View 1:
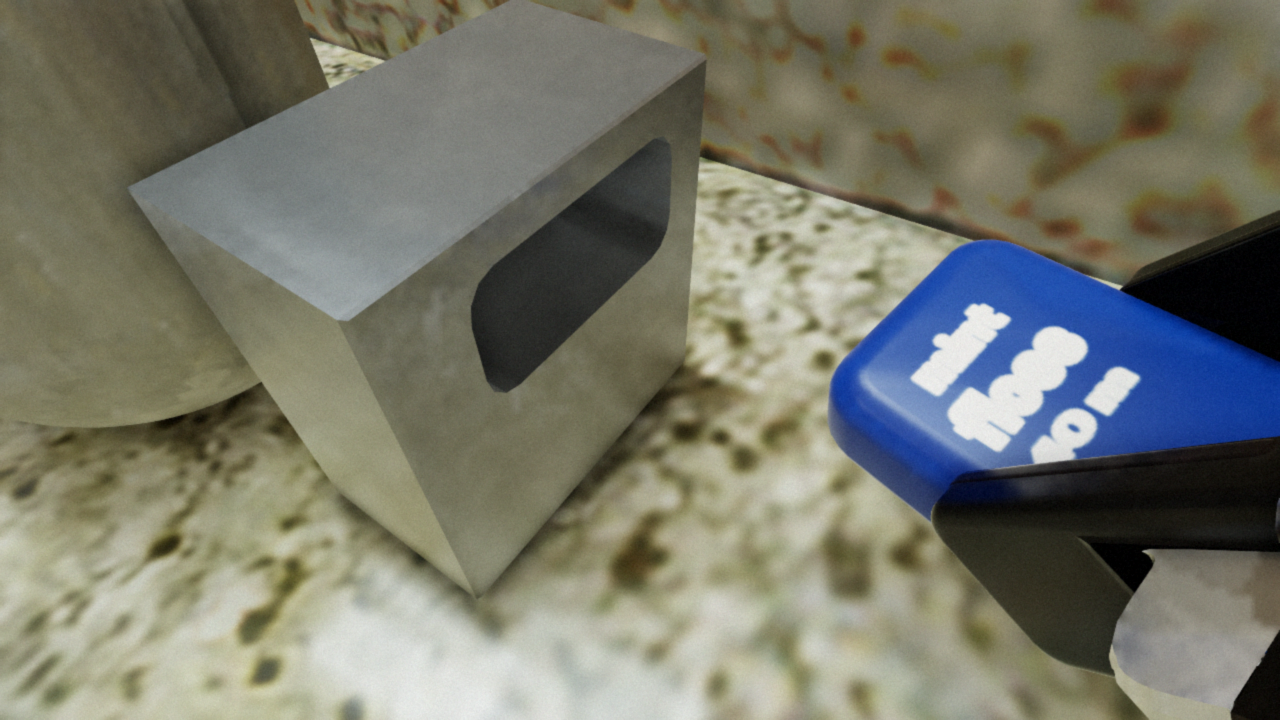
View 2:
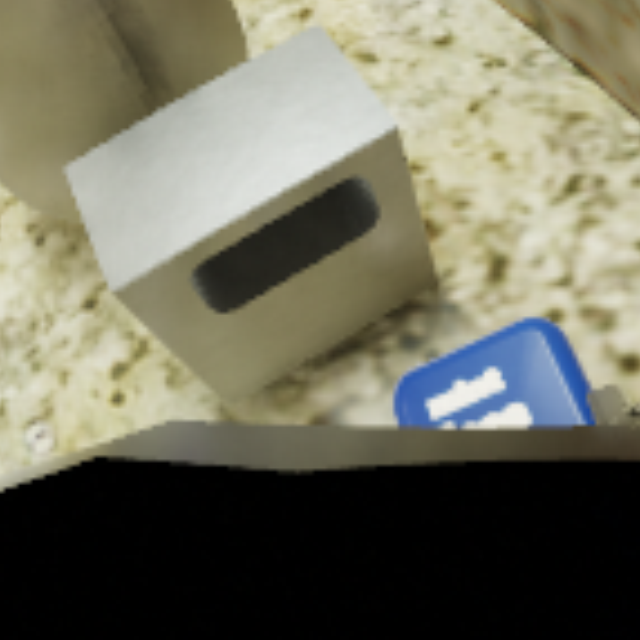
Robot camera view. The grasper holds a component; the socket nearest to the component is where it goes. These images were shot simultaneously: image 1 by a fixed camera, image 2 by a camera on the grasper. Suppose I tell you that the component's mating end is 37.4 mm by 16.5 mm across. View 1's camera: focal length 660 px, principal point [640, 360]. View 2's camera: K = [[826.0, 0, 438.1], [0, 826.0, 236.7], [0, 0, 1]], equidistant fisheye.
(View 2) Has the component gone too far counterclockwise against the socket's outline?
Yes
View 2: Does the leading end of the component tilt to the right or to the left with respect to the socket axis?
right
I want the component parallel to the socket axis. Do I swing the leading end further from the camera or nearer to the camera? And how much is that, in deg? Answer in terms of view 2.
nearer, 3 degrees
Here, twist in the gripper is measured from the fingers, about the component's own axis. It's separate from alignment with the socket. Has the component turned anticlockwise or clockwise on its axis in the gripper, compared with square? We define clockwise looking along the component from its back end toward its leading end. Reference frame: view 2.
anticlockwise
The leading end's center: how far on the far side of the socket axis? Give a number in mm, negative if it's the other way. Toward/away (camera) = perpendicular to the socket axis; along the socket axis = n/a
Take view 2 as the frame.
10.0
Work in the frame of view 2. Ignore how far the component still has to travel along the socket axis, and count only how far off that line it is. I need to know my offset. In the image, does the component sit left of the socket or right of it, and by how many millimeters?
Right of it, 19.9 mm
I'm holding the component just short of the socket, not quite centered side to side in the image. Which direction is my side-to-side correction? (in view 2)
Leftward.
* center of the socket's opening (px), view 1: [587, 260]
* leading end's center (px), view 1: [890, 326]
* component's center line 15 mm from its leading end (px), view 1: [989, 385]
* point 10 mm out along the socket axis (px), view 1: [646, 289]
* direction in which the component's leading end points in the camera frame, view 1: [-0.66, -0.54, 0.52]
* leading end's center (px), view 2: [474, 352]
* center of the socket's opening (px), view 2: [288, 247]
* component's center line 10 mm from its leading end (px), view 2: [490, 396]
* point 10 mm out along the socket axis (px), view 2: [309, 282]
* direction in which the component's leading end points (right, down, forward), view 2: [-0.29, -0.78, 0.55]
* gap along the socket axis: 38.1 mm
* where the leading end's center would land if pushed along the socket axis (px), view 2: [380, 218]
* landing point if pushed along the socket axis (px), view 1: [667, 231]
